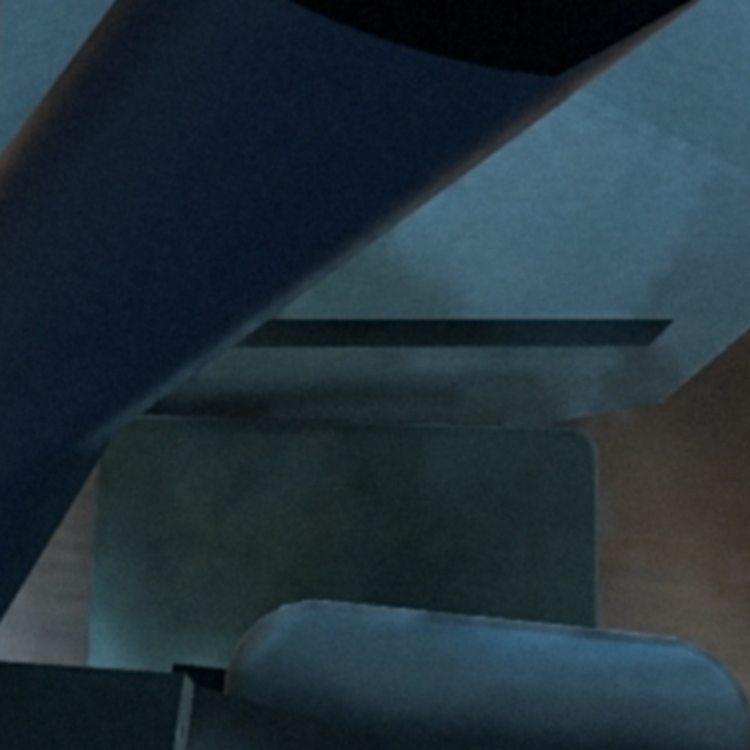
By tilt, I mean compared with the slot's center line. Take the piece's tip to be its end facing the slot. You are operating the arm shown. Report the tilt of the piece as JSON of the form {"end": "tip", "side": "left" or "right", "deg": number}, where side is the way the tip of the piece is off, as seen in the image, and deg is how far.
{"end": "tip", "side": "right", "deg": 6}

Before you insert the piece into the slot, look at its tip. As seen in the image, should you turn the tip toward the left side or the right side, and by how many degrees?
The left side, 6 degrees

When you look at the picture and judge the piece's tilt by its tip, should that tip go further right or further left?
The tip should go further left.

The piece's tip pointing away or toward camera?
toward

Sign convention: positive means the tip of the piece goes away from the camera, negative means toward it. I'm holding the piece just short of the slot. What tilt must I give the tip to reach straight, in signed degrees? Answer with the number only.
11

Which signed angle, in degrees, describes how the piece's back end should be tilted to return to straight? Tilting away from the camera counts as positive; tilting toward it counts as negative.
-11°

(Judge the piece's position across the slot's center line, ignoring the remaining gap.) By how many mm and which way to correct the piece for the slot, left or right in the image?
9.1 mm right

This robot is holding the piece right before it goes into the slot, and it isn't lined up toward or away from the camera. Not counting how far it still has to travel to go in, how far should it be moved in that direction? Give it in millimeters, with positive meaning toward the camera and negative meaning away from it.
+23.2 mm

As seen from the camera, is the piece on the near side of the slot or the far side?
far
